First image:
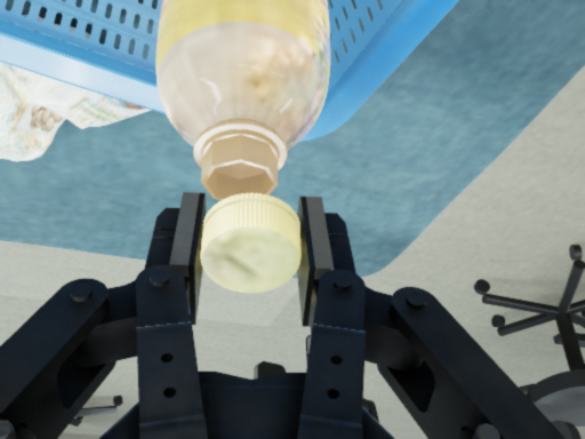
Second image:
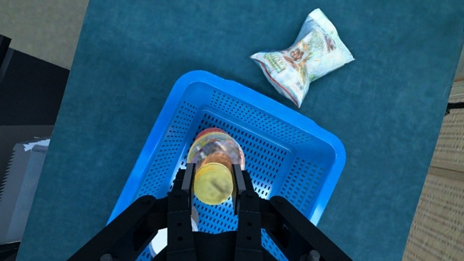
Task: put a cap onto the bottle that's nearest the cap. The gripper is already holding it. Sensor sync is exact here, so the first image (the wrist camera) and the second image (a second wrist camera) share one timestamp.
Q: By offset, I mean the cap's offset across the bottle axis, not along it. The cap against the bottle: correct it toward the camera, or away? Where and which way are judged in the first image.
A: away
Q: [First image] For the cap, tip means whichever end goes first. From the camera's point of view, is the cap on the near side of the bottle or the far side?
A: The near side.
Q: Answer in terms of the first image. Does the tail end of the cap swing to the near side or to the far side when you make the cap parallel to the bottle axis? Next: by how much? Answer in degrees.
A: far side, 14°
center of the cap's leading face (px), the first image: (251, 229)
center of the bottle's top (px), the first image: (239, 183)
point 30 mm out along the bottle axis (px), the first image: (237, 263)
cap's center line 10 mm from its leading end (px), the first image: (251, 252)
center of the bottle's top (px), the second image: (217, 172)
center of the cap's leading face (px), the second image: (213, 179)
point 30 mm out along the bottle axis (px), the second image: (218, 180)
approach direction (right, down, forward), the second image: [-0.08, -0.03, 1.00]
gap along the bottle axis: 18.8 mm
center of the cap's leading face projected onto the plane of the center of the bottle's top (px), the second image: (213, 174)
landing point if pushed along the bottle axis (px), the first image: (252, 180)
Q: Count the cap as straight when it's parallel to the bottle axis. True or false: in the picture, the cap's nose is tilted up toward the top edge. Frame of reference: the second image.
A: True
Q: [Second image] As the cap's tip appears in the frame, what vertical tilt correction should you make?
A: Tip tilted down
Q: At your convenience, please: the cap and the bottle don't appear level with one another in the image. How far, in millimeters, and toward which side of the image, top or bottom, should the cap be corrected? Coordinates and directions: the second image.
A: Toward the top, 1.7 mm
